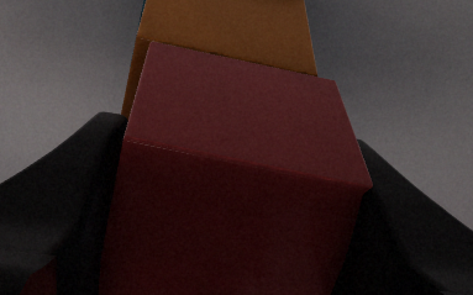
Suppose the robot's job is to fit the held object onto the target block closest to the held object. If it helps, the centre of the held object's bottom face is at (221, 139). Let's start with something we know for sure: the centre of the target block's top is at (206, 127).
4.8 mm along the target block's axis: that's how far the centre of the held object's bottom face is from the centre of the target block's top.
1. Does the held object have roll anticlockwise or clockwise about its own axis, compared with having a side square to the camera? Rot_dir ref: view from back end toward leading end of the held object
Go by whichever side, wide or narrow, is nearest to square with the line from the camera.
Clockwise
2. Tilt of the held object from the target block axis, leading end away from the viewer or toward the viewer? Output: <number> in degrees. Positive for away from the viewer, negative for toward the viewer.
8
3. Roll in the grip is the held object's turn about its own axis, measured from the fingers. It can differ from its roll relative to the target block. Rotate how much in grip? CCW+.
+6°
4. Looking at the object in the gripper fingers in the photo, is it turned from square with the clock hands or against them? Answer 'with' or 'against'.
with
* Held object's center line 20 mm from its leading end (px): (220, 191)
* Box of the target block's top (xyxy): [107, 34, 320, 206]
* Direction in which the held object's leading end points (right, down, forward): [0.07, -0.45, 0.89]
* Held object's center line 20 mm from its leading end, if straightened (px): (219, 202)
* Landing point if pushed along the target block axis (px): (221, 126)
